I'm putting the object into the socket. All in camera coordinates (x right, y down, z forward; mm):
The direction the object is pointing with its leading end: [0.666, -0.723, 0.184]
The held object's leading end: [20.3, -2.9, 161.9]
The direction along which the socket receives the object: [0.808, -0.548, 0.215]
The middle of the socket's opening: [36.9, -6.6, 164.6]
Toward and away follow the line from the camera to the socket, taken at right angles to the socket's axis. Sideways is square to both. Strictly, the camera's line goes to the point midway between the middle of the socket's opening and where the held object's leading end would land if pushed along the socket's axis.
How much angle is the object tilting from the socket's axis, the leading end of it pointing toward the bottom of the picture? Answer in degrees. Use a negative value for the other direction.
-13
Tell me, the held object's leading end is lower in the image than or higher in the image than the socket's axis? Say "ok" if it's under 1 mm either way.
higher
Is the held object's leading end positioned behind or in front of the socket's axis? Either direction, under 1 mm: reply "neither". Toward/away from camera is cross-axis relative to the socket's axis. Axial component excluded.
neither
